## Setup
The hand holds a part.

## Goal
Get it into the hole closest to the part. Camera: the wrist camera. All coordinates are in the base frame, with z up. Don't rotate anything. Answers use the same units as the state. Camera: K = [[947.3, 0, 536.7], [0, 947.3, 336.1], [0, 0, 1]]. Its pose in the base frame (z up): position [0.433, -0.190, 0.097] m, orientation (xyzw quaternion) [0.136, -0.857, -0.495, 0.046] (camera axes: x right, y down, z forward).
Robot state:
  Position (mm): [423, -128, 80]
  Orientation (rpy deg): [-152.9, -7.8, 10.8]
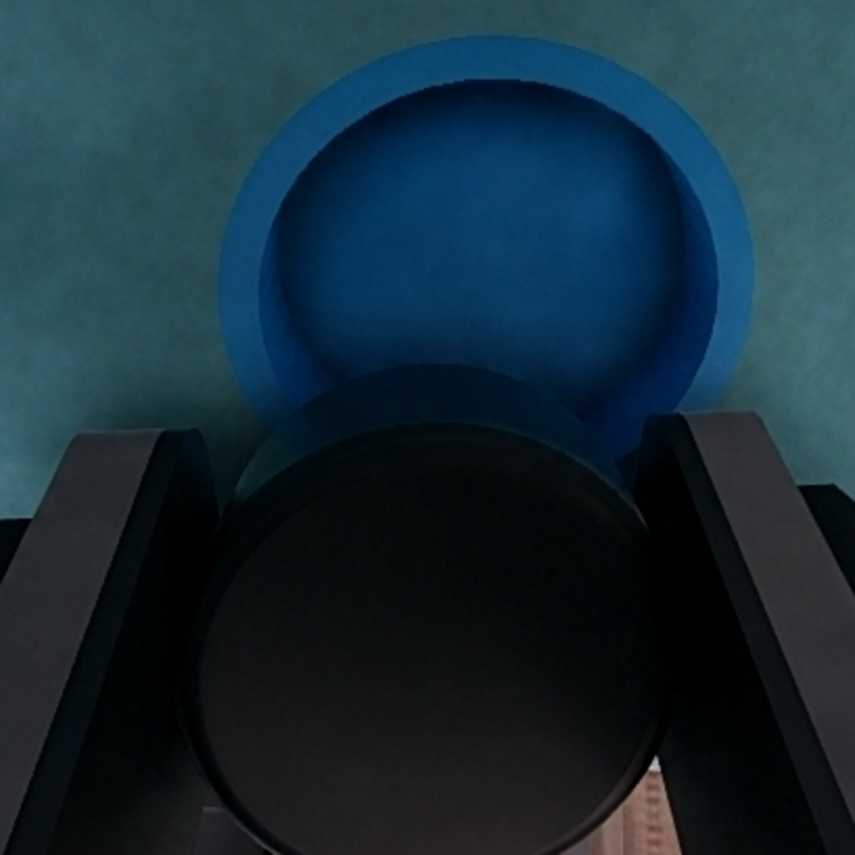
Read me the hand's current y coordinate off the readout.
-128 mm
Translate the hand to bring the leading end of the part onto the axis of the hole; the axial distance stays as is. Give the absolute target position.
[422, -143, 70]
